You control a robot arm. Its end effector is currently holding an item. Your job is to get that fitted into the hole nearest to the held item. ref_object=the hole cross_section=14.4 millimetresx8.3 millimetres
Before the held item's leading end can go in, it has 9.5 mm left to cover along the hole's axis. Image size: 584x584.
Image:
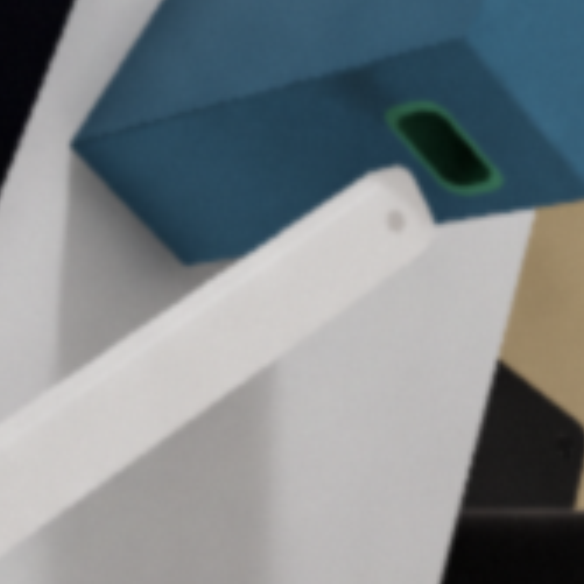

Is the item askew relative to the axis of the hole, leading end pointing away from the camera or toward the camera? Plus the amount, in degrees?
away, 8°
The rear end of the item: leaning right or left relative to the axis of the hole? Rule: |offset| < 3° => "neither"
left
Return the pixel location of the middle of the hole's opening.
[443, 148]
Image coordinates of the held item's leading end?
[415, 199]
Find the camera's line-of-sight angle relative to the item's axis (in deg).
51°
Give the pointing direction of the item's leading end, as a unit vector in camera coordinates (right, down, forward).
[0.76, -0.41, 0.50]
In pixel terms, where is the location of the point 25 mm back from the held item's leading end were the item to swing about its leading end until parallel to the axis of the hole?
[343, 347]
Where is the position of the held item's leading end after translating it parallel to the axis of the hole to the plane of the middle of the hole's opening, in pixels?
[440, 147]
